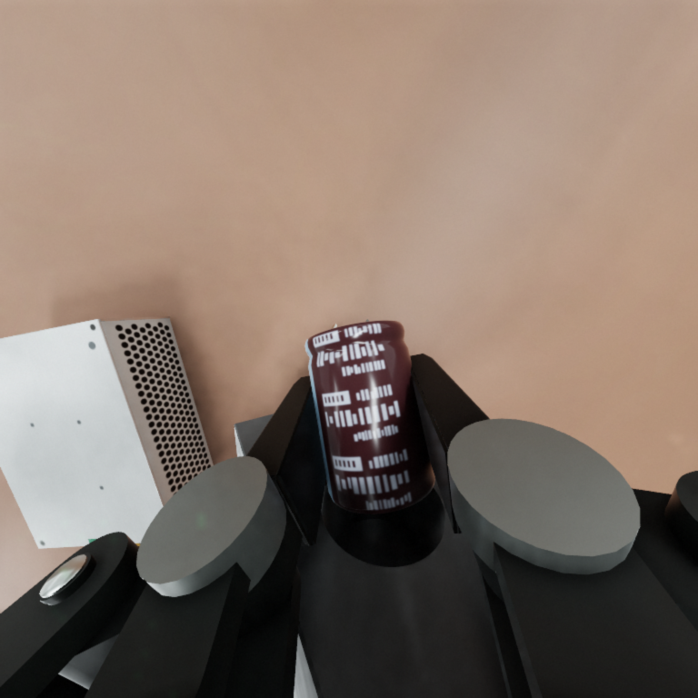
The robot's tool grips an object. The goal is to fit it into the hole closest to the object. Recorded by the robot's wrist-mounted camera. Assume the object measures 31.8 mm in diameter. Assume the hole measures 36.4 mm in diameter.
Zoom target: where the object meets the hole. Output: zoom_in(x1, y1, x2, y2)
zoom_in(220, 260, 630, 670)
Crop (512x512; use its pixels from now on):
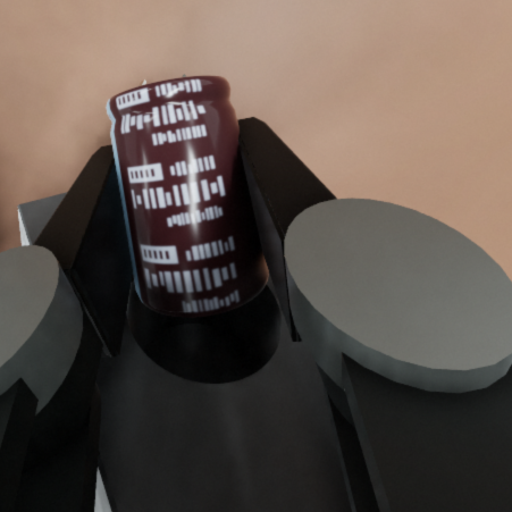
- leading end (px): (201, 277)
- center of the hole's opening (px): (201, 299)
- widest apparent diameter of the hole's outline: 159 px
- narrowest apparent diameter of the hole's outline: 129 px
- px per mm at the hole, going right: 4.2
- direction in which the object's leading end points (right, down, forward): [0.18, 0.98, -0.11]
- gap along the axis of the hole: 5.8 mm
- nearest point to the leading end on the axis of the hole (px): (201, 278)
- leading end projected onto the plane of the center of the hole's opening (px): (201, 298)

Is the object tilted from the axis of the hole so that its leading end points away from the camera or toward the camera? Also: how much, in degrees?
toward, 14.7°

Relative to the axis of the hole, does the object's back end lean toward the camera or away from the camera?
away
